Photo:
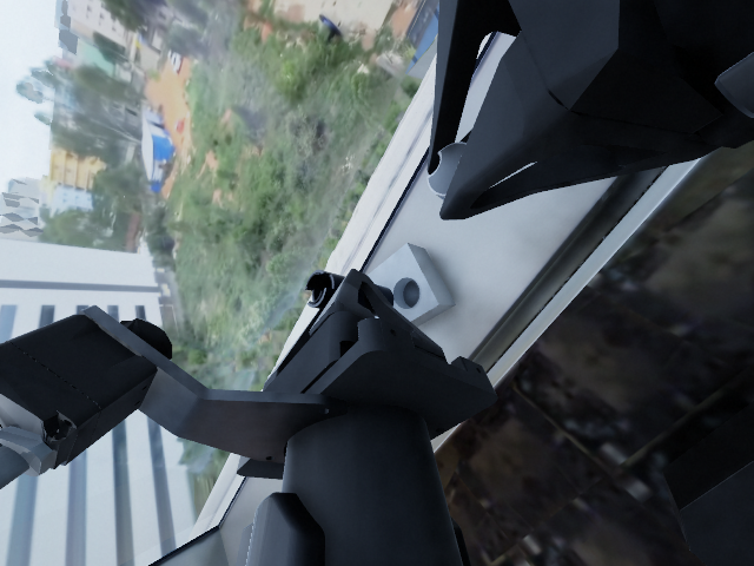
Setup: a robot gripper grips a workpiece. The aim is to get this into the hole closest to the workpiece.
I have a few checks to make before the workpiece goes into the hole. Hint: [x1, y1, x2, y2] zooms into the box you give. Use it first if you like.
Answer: [290, 220, 470, 400]
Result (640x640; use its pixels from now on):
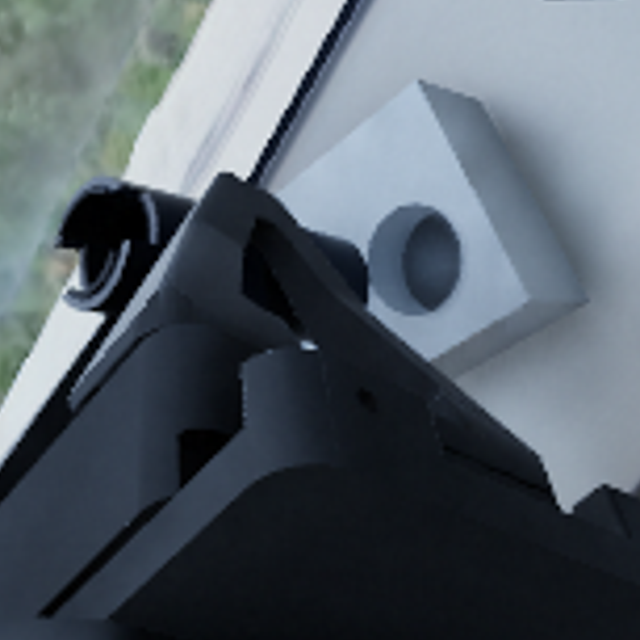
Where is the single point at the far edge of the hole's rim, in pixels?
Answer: (367, 258)
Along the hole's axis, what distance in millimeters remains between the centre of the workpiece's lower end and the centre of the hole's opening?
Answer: 13.9 mm
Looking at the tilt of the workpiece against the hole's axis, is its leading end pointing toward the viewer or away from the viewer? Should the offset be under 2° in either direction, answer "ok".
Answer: Toward
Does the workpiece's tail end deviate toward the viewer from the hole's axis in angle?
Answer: No
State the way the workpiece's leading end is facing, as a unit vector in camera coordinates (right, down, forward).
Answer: [0.70, 0.19, 0.69]
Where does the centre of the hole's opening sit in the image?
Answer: (412, 259)
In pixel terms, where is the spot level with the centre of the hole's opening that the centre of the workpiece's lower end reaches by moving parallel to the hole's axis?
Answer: (368, 292)
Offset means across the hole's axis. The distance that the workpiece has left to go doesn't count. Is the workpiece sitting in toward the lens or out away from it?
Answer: out
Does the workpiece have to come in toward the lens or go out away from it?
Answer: in
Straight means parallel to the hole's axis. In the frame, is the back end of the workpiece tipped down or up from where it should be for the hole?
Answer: up
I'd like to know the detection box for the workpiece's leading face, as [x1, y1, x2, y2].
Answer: [292, 237, 372, 346]
